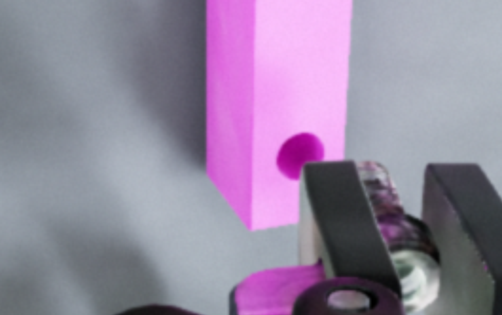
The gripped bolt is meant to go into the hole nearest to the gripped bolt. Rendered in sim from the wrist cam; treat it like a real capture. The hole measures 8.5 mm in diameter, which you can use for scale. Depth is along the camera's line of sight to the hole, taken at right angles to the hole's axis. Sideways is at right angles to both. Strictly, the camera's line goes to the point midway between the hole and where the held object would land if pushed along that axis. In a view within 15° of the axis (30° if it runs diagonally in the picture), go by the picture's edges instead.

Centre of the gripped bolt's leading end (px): (364, 182)
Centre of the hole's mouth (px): (300, 156)
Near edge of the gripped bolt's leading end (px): (349, 166)
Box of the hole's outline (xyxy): [276, 132, 324, 180]
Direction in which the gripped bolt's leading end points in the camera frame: [-0.06, -0.52, 0.85]
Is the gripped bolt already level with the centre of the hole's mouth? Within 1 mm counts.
No
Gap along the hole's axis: 18.5 mm
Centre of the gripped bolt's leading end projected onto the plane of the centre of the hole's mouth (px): (315, 133)
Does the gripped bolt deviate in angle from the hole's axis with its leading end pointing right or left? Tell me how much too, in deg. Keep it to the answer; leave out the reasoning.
Right, 15 deg
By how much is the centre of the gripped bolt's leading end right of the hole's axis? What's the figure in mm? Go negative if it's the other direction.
4.3
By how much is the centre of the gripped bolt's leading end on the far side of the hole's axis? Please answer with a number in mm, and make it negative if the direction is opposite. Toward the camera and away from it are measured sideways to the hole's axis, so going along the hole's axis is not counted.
-1.3
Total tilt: 16 deg
